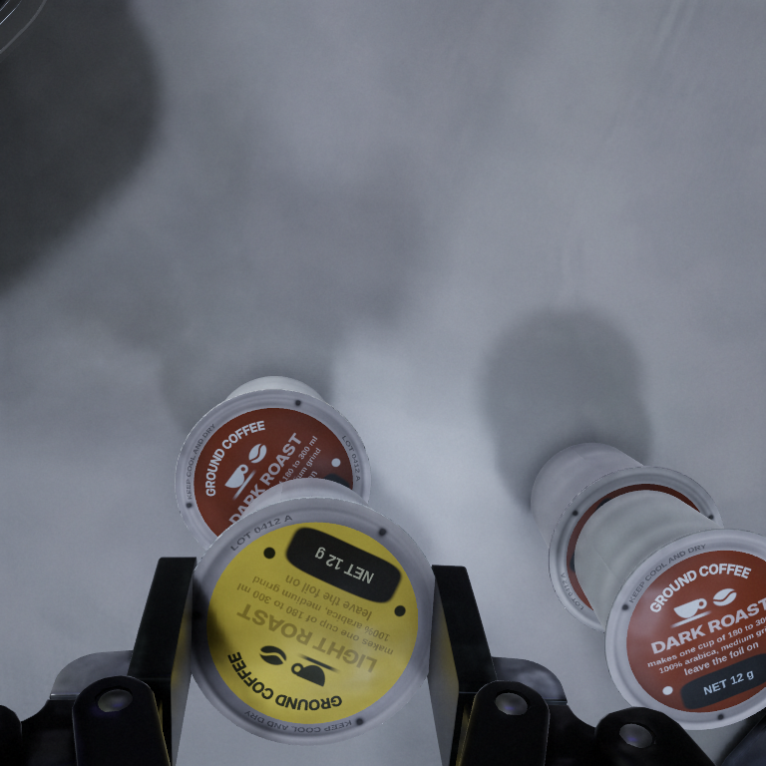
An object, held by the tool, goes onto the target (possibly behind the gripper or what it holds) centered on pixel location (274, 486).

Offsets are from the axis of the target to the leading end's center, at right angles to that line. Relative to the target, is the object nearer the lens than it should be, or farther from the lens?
Farther
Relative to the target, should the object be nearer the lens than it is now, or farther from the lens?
Nearer
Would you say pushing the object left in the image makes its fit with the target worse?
No
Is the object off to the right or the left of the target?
It's off to the right.
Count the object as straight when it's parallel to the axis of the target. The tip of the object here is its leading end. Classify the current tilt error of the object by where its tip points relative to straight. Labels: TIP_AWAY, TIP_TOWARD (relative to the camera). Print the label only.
TIP_AWAY
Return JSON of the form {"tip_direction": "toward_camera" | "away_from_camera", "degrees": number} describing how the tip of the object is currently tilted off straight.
{"tip_direction": "away_from_camera", "degrees": 6}
